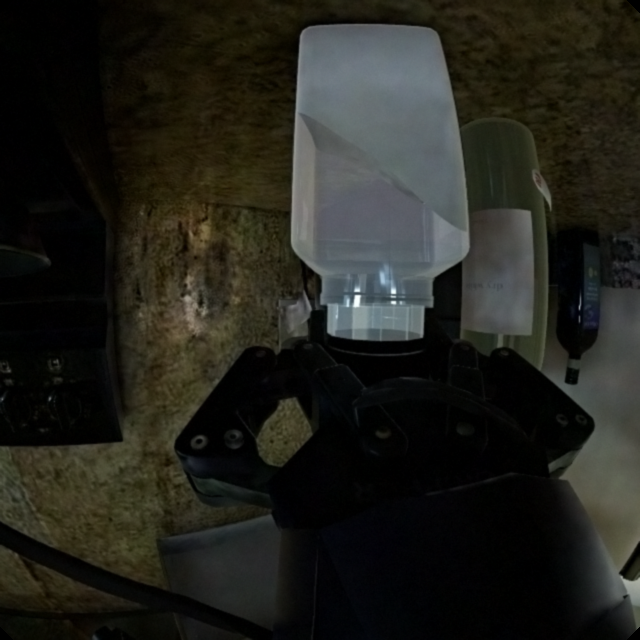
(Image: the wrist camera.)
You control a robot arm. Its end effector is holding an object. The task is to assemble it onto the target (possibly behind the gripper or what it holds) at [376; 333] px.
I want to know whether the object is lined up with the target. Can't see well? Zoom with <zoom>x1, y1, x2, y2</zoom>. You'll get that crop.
<zoom>280, 300, 450, 470</zoom>
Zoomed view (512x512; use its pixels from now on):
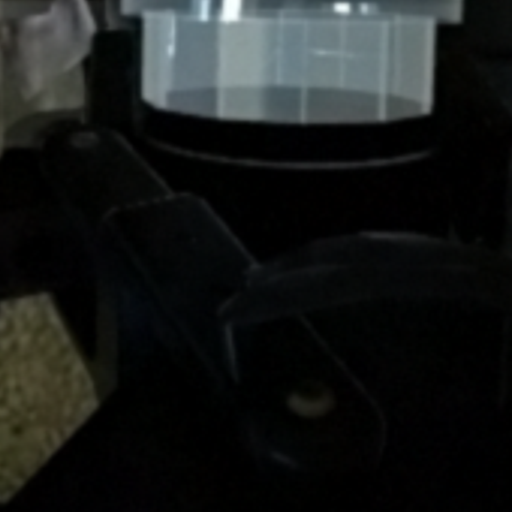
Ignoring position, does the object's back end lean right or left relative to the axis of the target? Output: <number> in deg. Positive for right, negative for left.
0
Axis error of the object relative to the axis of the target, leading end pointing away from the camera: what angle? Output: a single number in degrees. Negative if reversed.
-3
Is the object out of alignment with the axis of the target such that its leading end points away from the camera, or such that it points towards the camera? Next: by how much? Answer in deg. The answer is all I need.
Towards, 3°
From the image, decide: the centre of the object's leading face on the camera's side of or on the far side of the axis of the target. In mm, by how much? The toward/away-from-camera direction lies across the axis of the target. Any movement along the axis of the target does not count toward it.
Unclear from this view: somewhere between 14.0 mm to the camera's side and 3.0 mm to the far side. I'd look again from closer, or from another side.
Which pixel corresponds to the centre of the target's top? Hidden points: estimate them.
[289, 101]
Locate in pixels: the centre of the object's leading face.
[292, 127]
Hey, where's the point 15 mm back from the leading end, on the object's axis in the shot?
[289, 212]
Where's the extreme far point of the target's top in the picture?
[290, 85]
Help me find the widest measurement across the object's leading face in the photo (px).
327 px
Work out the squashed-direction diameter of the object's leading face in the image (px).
69 px
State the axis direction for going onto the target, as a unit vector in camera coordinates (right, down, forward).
[0.01, -1.00, -0.09]
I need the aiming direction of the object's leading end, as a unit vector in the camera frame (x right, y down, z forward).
[0.00, -0.99, -0.14]
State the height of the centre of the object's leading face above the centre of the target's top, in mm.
4.4 mm
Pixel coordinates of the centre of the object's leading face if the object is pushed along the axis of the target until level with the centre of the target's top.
[293, 101]
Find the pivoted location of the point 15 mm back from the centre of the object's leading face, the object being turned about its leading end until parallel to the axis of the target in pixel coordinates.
[289, 214]
